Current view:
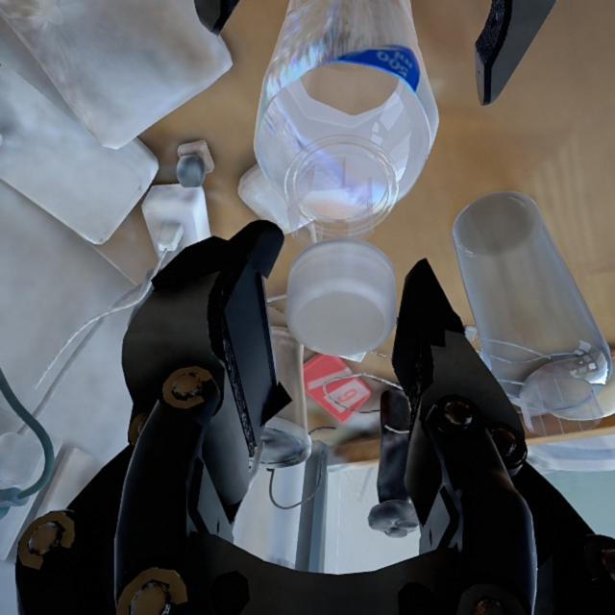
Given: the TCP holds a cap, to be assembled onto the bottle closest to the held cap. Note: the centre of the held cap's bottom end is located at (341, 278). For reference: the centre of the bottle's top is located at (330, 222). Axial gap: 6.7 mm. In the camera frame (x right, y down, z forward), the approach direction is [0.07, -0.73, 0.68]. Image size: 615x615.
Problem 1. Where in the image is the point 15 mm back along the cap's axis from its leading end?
(340, 317)
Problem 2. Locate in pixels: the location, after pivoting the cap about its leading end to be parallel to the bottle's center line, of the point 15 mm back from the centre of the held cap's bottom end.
(340, 318)
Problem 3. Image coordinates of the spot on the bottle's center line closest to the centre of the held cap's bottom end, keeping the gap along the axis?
(329, 237)
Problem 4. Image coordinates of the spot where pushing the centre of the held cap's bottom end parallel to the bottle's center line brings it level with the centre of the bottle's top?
(342, 262)
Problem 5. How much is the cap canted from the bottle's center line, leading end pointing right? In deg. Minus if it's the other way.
0
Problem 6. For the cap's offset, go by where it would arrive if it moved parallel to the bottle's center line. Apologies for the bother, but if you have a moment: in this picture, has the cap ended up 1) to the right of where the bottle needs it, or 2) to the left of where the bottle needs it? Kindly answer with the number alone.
1
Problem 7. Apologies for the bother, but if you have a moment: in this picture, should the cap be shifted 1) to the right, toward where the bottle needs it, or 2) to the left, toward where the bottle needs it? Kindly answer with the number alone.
2
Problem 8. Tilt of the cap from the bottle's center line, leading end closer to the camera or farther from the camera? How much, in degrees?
farther, 1°
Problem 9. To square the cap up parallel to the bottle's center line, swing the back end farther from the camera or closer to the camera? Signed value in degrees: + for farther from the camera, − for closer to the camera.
1
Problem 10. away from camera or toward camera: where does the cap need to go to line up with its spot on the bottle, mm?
toward camera, 14 mm
